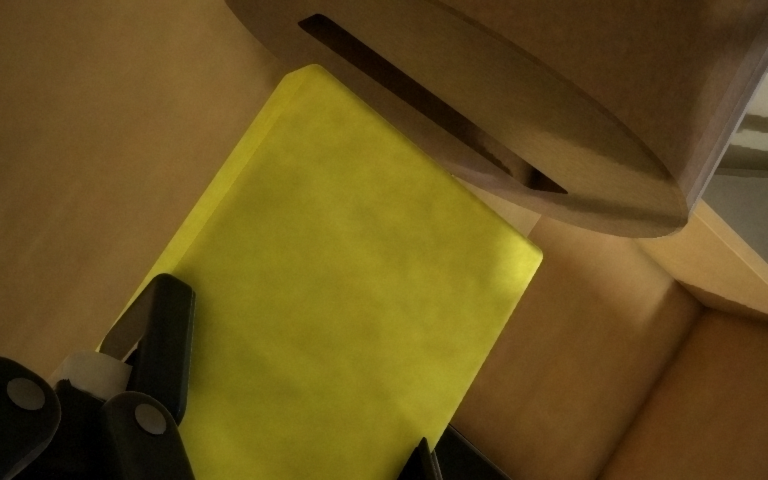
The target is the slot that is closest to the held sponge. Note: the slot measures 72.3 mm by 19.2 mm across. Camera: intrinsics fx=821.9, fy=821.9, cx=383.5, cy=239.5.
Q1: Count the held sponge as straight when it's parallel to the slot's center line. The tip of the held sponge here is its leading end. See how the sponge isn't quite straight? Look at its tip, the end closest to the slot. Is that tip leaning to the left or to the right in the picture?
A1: Right

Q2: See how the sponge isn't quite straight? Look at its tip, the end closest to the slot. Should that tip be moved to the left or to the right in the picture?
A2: Left

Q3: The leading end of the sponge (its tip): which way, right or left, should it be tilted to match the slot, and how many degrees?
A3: Left, 2°

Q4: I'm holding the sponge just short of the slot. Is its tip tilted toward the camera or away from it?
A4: Away from the camera.

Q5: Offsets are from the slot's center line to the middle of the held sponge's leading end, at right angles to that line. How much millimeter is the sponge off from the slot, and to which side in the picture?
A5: 3 mm to the right

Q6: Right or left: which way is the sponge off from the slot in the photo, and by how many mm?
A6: Right, 3 mm
